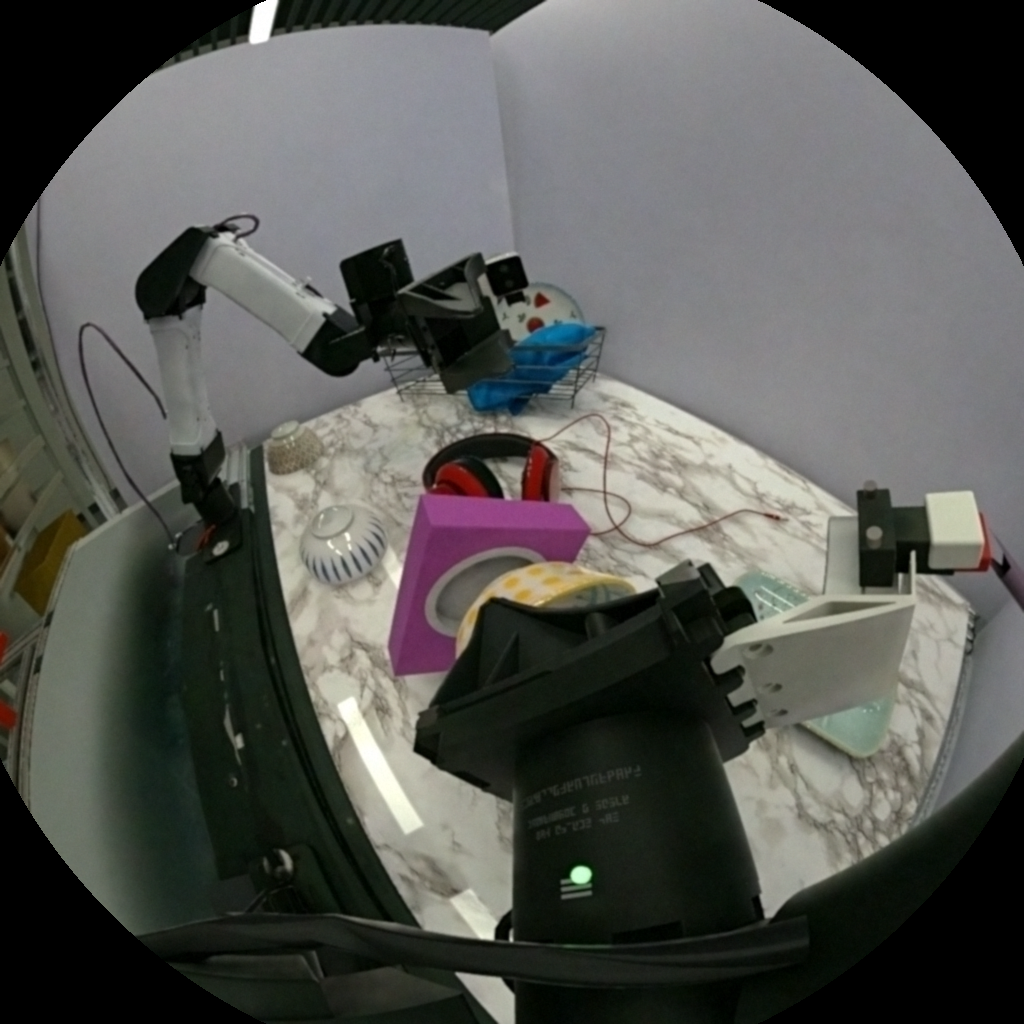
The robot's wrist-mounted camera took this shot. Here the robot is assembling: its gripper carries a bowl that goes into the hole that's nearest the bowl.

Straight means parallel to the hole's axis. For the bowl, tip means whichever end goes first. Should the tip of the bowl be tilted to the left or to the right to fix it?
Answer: The tip should be tilted to the right.
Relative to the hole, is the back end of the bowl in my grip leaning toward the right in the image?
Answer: Yes
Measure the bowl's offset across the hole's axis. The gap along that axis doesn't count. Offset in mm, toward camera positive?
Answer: 6.1 mm
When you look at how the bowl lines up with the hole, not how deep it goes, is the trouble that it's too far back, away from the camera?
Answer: No
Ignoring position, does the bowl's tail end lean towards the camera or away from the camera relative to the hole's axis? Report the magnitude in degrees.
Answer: towards, 1°
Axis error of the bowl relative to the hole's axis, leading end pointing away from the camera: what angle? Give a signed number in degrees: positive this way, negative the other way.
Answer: +1
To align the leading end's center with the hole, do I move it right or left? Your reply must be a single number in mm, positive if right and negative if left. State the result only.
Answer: -12.4
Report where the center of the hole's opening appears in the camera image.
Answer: (490, 597)
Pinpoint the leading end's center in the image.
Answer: (511, 598)
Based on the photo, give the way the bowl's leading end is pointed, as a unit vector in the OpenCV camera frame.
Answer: [-0.46, -0.54, 0.70]
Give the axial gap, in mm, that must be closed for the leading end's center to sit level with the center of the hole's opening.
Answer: 12.6 mm
